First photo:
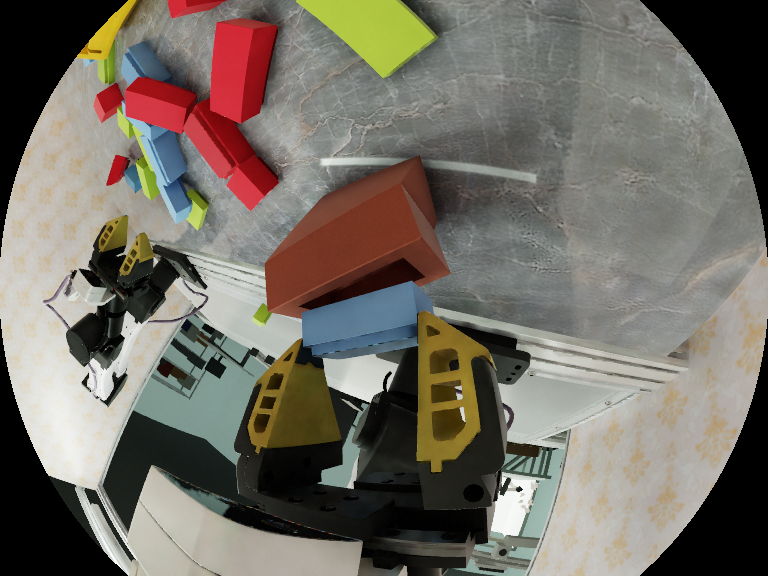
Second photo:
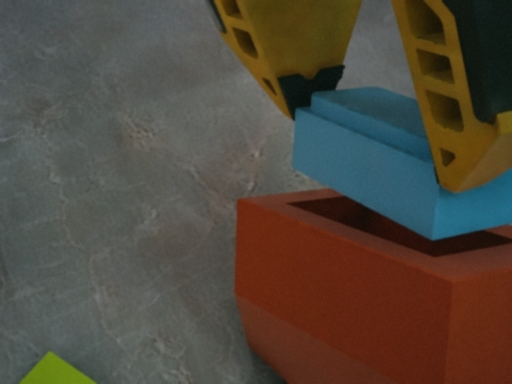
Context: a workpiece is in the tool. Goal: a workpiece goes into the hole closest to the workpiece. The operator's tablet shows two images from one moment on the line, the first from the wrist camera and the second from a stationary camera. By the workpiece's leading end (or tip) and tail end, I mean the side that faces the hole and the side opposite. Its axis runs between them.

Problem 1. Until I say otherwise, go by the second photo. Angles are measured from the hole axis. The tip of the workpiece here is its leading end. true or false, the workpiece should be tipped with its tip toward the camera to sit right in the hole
true
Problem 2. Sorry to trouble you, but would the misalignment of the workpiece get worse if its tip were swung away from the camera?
Yes
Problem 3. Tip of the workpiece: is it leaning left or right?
Left.
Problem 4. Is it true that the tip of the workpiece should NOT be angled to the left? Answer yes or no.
yes
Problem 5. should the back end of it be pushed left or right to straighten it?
left
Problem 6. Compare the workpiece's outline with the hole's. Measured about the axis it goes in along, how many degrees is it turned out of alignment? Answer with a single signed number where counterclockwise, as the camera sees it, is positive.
-1.7 degrees
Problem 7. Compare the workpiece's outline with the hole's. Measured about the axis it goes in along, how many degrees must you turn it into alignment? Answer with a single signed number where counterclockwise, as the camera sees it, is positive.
+1.7 degrees
